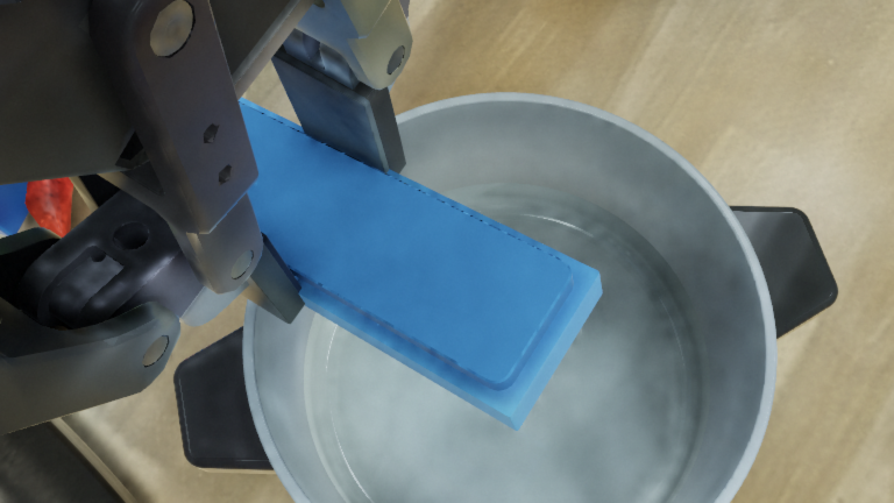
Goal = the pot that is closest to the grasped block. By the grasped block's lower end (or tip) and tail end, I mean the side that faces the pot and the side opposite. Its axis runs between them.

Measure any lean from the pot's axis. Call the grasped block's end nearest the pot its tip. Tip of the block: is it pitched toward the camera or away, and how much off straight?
Toward, 7°
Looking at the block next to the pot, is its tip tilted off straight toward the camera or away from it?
Its tip is tilted off toward the camera.
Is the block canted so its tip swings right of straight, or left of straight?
Right
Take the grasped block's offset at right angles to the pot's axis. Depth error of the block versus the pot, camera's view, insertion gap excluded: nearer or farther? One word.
farther
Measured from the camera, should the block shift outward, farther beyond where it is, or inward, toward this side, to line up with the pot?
Inward
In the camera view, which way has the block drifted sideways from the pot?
To the left
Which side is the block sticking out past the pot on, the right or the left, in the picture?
left
